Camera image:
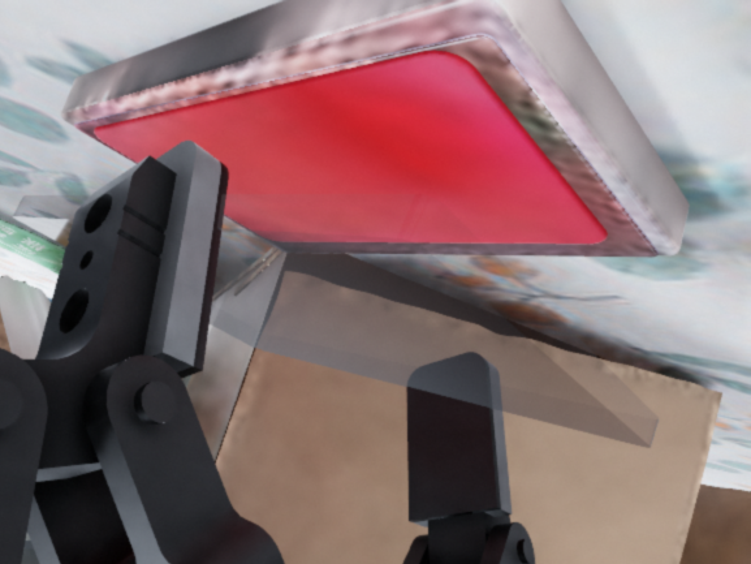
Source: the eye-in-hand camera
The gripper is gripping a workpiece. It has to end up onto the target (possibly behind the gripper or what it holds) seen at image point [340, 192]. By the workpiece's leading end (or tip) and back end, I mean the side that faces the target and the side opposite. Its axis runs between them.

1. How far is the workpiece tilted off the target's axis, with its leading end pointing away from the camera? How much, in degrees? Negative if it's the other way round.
0
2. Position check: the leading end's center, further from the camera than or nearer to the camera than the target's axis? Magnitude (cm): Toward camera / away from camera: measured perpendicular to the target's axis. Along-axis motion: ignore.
0.49 cm nearer
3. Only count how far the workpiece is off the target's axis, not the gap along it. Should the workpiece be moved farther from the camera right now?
Yes
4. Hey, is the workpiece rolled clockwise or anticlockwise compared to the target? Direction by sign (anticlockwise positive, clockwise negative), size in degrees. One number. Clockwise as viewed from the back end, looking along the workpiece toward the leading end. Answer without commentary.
1
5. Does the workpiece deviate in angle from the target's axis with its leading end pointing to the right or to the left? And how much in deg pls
5° right
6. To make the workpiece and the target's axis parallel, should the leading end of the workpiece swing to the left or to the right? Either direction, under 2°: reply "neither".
Left
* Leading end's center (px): (305, 297)
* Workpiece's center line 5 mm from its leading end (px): (296, 318)
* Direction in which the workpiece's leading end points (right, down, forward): [0.37, -0.90, 0.20]
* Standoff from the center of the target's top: 2.71 cm
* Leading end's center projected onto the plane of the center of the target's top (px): (342, 184)
